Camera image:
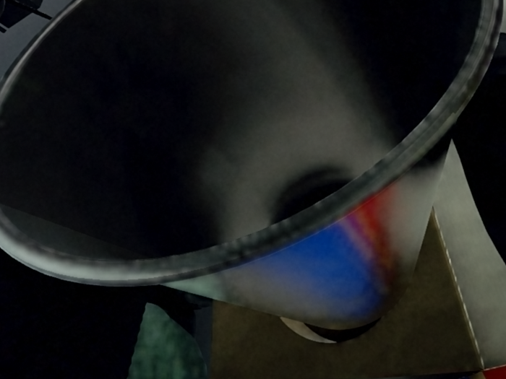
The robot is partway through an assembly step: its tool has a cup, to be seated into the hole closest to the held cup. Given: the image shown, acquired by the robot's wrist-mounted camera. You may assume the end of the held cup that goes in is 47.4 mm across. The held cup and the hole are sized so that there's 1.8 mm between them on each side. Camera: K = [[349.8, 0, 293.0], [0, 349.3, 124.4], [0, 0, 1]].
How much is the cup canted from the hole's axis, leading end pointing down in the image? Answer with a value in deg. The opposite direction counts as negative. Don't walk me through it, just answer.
10
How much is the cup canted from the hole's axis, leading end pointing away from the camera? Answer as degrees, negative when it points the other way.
4
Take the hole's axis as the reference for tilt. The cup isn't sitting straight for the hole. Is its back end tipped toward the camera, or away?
Toward
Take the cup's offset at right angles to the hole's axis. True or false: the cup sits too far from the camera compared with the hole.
False
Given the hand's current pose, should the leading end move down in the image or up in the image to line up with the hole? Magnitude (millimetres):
5.5 mm down
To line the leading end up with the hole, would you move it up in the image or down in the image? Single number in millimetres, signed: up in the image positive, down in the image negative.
-5.5
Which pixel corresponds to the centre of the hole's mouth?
(326, 258)
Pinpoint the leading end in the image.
(337, 244)
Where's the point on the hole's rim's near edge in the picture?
(392, 299)
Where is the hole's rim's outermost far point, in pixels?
(274, 225)
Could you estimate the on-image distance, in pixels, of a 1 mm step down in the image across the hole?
2.9
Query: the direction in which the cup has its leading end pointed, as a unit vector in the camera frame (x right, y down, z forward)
[0.28, 0.60, 0.75]
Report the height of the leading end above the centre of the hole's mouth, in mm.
20.8
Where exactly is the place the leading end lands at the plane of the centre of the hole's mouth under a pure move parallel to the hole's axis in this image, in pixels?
(356, 257)
